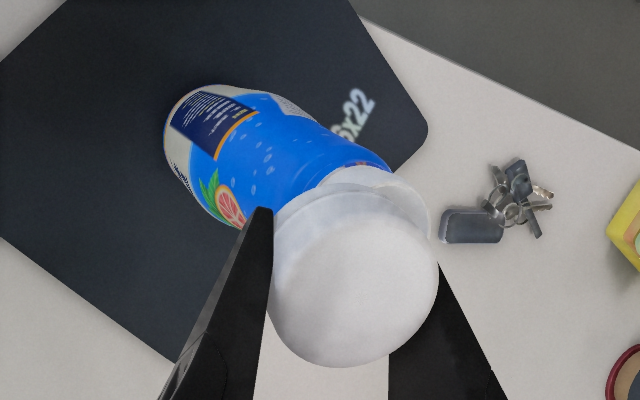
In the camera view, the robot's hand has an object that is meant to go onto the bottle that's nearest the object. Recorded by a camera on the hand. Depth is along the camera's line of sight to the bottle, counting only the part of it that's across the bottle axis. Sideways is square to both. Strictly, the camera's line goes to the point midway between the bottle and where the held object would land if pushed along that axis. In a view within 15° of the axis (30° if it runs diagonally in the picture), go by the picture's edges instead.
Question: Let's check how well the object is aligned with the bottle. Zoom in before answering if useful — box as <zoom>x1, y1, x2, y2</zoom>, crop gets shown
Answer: <zoom>190, 30, 560, 400</zoom>
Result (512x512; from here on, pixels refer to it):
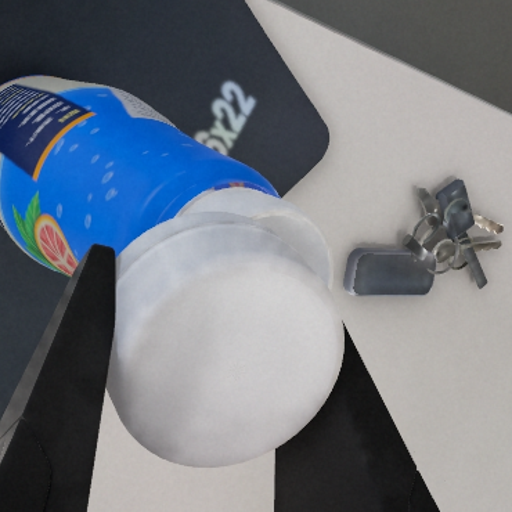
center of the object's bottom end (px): (198, 313)
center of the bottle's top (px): (268, 284)
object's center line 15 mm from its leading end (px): (225, 354)
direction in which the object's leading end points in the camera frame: [-0.27, -0.36, 0.89]
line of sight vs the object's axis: 33 degrees
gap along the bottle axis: 6.9 mm
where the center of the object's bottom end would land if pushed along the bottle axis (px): (183, 300)

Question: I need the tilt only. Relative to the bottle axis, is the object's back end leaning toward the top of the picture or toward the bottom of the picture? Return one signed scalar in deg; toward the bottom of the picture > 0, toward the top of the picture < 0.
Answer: 10

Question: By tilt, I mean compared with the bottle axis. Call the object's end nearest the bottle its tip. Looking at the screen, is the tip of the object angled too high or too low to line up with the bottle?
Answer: Too high

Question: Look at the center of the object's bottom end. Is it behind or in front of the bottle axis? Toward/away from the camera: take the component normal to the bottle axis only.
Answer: in front

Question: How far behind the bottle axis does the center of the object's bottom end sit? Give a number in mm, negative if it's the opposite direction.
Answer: -14.9

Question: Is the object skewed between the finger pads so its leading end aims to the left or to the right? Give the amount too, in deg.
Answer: left, 1 degree

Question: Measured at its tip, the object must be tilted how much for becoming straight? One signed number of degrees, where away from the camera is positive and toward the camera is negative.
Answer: -3°

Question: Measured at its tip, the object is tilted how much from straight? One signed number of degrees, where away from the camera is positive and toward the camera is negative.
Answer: +3°
